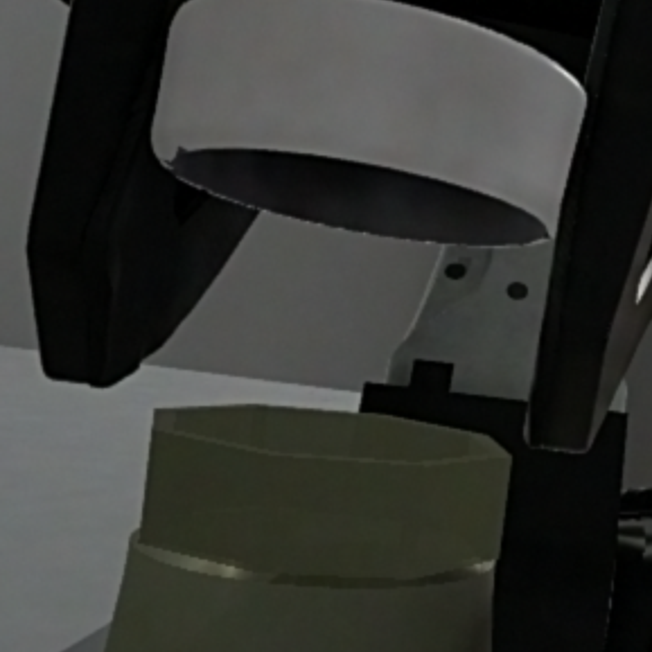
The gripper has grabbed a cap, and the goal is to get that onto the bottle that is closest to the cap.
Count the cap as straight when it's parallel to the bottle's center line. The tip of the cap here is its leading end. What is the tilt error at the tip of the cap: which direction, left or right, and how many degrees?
Left, 2.6°
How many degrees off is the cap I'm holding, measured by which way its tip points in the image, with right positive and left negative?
-2.6°
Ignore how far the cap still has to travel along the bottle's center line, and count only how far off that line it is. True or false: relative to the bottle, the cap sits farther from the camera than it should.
True
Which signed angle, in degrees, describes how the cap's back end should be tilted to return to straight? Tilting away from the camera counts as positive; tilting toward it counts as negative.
-11.0°
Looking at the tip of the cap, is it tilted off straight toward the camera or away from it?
Toward
